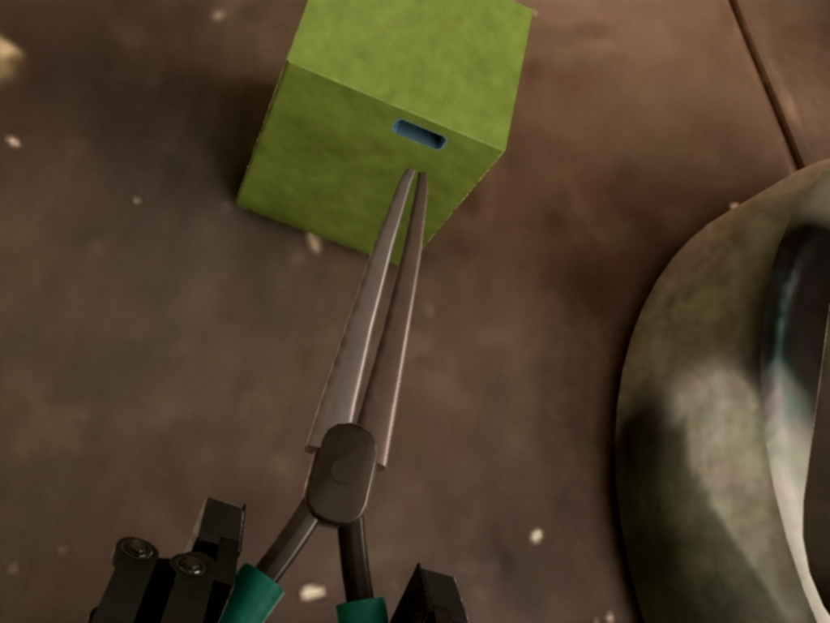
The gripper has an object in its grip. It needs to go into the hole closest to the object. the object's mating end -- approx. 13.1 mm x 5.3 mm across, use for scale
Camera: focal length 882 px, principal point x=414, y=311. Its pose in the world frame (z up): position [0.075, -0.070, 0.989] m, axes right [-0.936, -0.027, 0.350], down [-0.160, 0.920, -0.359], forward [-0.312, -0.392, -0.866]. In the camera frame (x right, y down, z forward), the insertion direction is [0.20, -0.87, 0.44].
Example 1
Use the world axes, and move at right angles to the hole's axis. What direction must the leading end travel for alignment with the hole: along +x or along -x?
+x

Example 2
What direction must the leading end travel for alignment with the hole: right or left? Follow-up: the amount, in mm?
Left, 1.7 mm

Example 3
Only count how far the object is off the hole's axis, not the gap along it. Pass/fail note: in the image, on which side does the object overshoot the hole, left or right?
Right

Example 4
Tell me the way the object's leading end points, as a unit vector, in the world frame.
[-0.18, -0.98, 0.03]

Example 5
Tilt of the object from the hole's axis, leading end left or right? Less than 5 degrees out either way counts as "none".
none

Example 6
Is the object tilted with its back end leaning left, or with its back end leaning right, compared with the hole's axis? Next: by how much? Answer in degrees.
0 degrees

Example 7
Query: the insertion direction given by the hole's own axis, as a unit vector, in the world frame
[-0.19, -0.98, 0.00]

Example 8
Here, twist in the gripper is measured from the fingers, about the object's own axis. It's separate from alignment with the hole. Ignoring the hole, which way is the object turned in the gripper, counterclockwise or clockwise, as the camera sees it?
It's turned counterclockwise in the gripper.

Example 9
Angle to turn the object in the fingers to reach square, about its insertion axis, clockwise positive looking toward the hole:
+8°

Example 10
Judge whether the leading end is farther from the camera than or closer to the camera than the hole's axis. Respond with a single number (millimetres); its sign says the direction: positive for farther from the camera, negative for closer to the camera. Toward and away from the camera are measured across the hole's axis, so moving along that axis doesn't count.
7.8

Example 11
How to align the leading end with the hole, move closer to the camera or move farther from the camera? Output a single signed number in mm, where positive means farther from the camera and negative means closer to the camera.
-7.8

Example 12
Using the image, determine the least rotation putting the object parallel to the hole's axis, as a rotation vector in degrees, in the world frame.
[1, 0, -1]

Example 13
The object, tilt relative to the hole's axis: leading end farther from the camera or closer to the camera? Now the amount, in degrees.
Closer, 2 degrees

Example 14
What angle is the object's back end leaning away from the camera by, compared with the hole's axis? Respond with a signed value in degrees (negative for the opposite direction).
2

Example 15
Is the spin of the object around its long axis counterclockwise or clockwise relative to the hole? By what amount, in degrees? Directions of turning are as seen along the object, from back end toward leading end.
Counterclockwise, 7 degrees

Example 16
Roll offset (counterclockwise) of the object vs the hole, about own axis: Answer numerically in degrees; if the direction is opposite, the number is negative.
7
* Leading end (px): x=416, y=171
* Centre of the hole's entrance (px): x=419, y=134
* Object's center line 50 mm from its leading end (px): x=376, y=337
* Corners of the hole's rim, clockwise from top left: x=399, y=118, x=447, y=138, x=439, y=150, x=391, y=131
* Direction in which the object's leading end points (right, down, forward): [0.20, -0.89, 0.42]
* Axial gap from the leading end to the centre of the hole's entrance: 6.3 mm
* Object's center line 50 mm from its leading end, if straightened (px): x=376, y=334
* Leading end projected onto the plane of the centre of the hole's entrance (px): x=421, y=153
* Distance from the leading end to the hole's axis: 8.0 mm
